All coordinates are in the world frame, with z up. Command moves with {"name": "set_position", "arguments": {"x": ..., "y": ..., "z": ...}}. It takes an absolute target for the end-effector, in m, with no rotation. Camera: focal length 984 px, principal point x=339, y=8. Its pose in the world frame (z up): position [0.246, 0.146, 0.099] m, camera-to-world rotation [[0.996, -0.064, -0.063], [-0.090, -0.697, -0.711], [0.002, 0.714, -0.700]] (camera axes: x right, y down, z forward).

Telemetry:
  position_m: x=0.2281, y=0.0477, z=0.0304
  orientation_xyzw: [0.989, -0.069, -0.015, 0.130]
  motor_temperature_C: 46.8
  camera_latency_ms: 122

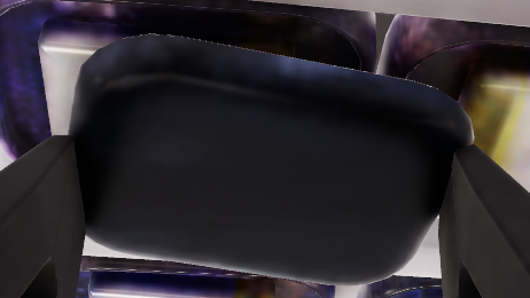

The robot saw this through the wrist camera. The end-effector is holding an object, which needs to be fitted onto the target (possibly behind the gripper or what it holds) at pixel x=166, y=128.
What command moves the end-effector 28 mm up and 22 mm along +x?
{"name": "set_position", "arguments": {"x": 0.2501, "y": 0.0477, "z": 0.0584}}
